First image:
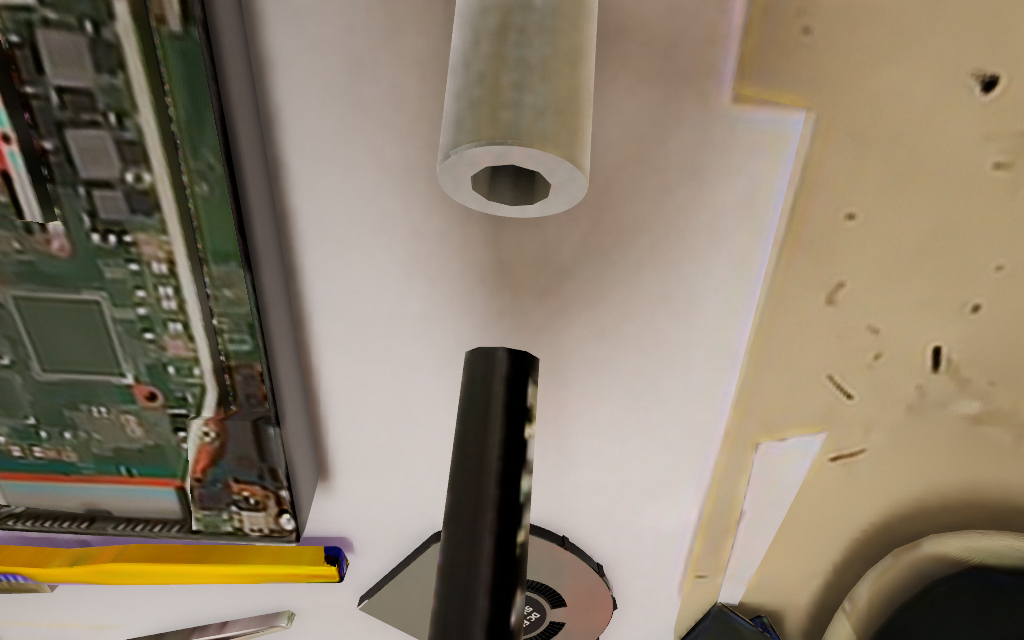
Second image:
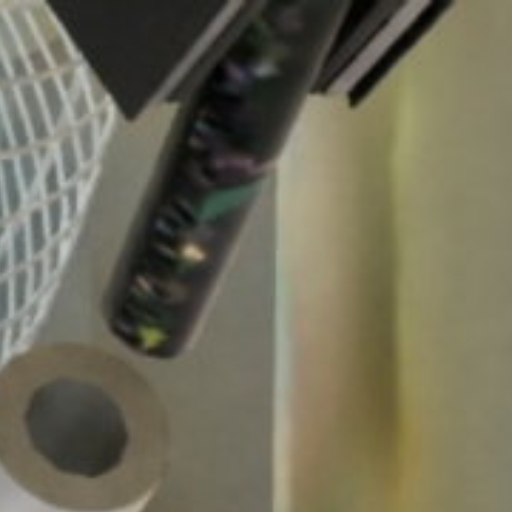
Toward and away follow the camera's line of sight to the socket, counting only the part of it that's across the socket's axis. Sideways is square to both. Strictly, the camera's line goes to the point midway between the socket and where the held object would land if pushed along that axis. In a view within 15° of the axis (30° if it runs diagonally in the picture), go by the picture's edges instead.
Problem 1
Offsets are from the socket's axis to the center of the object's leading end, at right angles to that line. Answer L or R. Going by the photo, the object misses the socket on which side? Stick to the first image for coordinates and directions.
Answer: R
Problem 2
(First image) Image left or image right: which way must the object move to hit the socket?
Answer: Image left
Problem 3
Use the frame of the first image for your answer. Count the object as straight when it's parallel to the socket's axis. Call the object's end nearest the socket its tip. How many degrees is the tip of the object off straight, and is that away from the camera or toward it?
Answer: 6°, away from the camera
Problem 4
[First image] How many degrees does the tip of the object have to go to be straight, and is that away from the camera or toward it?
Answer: 6°, toward the camera
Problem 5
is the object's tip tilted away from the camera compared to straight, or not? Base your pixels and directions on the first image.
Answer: yes
